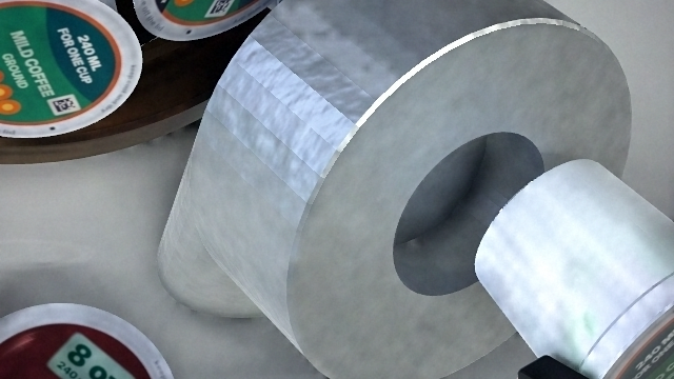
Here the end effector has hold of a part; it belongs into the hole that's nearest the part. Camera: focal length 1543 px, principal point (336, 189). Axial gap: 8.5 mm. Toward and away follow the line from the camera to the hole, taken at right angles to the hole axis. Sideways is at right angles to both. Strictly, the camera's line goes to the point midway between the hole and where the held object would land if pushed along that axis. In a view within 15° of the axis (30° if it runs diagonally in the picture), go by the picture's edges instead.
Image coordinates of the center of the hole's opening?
(470, 215)
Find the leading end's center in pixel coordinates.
(535, 218)
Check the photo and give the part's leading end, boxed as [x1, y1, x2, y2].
[470, 155, 597, 278]
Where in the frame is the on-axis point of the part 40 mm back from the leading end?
(660, 345)
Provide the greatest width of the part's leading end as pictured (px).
163 px
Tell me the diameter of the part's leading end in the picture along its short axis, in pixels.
70 px
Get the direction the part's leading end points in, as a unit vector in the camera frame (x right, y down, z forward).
[-0.57, -0.64, 0.51]
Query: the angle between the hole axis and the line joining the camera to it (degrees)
53.4°
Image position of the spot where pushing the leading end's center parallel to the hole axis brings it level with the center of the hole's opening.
(510, 198)
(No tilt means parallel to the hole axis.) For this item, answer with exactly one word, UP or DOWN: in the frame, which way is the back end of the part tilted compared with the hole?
DOWN
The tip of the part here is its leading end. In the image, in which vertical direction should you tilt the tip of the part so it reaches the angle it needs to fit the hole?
Down
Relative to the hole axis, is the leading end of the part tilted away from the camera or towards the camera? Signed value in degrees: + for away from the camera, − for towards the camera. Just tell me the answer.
-9.5
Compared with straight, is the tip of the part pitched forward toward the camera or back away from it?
The tip is pitched forward toward the camera.
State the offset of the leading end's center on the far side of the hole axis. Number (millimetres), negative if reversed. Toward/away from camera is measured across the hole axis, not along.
7.1
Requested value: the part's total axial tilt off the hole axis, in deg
11.1°
